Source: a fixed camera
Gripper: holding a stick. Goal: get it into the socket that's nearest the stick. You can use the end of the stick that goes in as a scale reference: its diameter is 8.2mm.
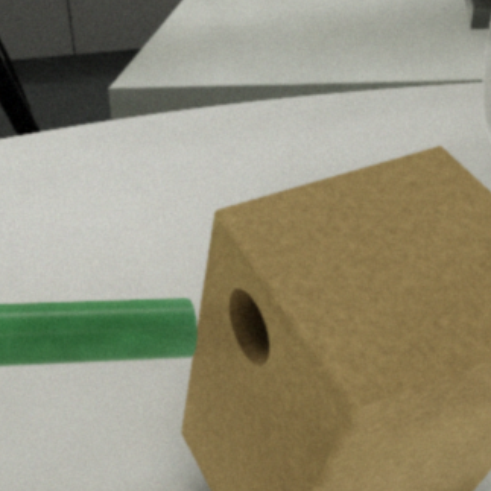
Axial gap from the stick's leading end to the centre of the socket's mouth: 12 mm
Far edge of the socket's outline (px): (233, 331)
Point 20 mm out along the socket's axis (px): (123, 367)
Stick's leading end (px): (188, 327)
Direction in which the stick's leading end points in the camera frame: [0.99, -0.04, 0.14]
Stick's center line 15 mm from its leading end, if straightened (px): (82, 361)
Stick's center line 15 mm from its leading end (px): (76, 332)

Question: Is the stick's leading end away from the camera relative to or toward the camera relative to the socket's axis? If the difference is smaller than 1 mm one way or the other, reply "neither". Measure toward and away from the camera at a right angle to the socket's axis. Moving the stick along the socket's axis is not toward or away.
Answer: Toward

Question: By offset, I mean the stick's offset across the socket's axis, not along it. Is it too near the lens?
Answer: Yes

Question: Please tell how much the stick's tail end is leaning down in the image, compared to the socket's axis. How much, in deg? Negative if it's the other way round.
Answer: -15

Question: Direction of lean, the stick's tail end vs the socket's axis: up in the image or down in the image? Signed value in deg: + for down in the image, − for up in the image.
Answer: -15
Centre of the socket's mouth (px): (248, 327)
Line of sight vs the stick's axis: 73°

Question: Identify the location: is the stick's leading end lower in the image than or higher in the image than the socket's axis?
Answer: Higher

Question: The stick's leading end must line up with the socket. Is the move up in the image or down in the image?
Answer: Down
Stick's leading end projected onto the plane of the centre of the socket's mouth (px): (268, 302)
